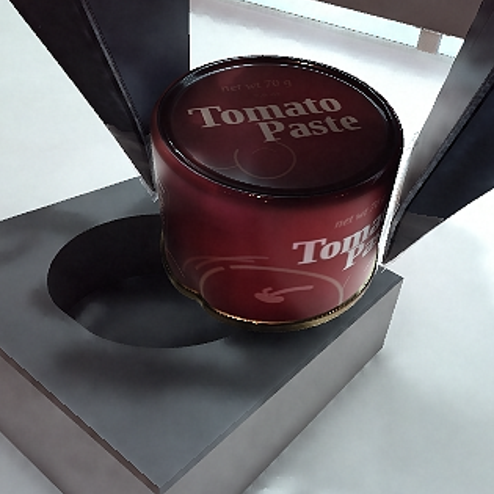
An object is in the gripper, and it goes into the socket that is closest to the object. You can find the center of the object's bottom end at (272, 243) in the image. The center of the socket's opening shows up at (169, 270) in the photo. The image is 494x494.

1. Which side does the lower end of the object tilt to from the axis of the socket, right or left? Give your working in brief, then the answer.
Lower end at (272, 243)
30 mm back along its center line: (278, 150)
If it were straight, that would be at (289, 134)
The difference has a component of 11.0 px left
At about 4.5 px/mm, that's 11.0 / 4.5 = 2.4 mm
Its back end leans asin(2.4 / 30) = 5° that way, so its lower end points right
So: right
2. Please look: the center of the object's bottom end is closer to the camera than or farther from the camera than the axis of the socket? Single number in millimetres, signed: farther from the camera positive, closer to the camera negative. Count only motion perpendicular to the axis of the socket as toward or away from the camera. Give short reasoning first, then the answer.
Lower end at (272, 243), socket at (169, 270)
Gap along the axis ≈ 9.8 mm
Pushed straight in, it lands at (267, 274)
Its miss has a component of 4.4 px farther from the camera
Scale that way ≈ 2.32 px/mm
Offset = 4.4 / 2.32 = 1.9 mm
So: +1.9
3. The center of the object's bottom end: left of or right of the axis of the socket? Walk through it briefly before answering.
Lower end at (272, 243), socket at (169, 270)
Gap along the axis ≈ 9.8 mm
Pushed straight in, it lands at (267, 274)
Its miss has a component of 97.5 px right
Scale that way ≈ 3.95 px/mm
Offset = 97.5 / 3.95 = 24.7 mm
So: right
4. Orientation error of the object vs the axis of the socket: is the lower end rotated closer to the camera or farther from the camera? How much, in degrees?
farther, 14 degrees
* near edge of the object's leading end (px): (272, 334)
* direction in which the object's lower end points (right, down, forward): [-0.13, 0.70, 0.70]
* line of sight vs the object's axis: 43 degrees
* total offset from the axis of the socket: 24.8 mm
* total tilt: 15 degrees
